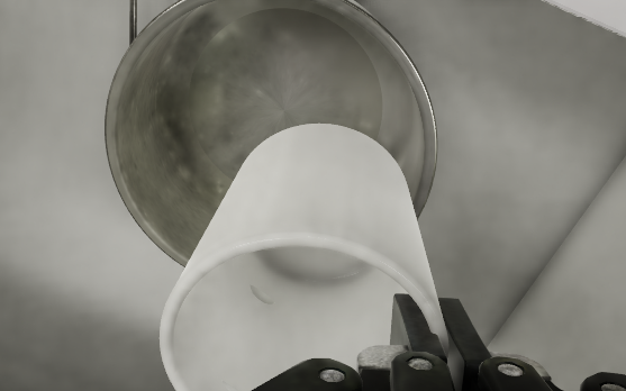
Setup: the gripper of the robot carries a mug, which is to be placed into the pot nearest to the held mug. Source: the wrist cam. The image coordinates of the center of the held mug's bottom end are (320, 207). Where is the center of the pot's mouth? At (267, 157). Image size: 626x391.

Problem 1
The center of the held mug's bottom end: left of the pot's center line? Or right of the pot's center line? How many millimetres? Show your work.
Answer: Leading end at (320, 207), pot at (267, 157)
Gap along the axis ≈ 4.3 mm
Pushed straight in, it lands at (321, 201)
Its miss has a component of 62.4 px right
Scale that way ≈ 2.73 px/mm
Offset = 62.4 / 2.73 = 22.9 mm
Answer: right, 22.9 mm
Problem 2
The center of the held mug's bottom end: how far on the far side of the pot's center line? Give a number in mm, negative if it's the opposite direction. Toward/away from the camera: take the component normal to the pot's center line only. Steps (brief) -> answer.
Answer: Leading end at (320, 207), pot at (267, 157)
Gap along the axis ≈ 4.3 mm
Pushed straight in, it lands at (321, 201)
Its miss has a component of 30.5 px away from the camera
Scale that way ≈ 2.49 px/mm
Offset = 30.5 / 2.49 = 12.2 mm
Answer: 12.2
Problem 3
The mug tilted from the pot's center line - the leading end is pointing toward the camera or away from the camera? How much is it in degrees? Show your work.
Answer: Leading end at (320, 207)
50 mm back along its center line: (310, 284)
If it were straight, that would be at (310, 282)
The difference has a component of 1.7 px away from the camera
At about 2.85 px/mm, that's 1.7 / 2.85 = 0.6 mm
Its back end leans asin(0.6 / 50) = 1° that way, so its leading end points toward the camera
Answer: toward, 1°
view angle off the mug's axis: 27°
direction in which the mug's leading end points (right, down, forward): [0.10, -0.48, 0.87]
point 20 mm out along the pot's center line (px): (259, 180)
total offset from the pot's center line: 25.9 mm
